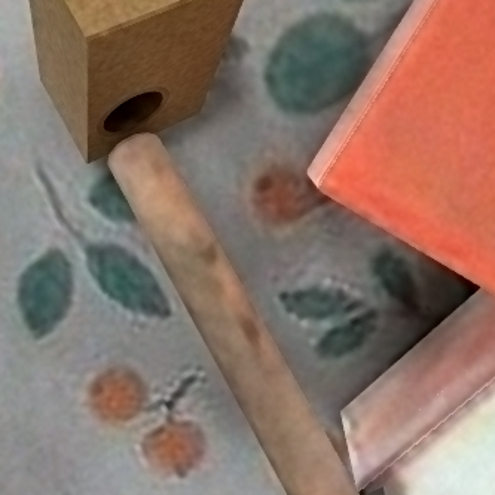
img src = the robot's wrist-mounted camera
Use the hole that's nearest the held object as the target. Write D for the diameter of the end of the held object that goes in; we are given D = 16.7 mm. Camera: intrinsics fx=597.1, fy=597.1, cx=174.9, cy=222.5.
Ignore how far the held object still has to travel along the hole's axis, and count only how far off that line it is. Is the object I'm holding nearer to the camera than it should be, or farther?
It's farther than it should be.
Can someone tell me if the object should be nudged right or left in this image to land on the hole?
It should be nudged right.
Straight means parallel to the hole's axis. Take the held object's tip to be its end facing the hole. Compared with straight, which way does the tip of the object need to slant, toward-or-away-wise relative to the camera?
Away from the camera
